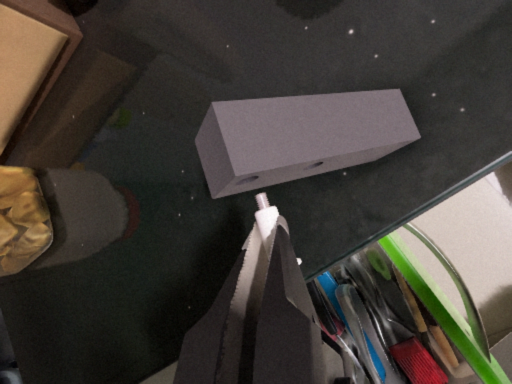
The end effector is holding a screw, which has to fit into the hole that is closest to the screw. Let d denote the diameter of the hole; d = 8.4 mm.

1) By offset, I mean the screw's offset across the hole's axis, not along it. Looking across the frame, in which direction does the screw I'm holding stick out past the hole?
To the right.

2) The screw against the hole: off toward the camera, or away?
toward the camera

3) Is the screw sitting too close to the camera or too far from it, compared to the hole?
Too close
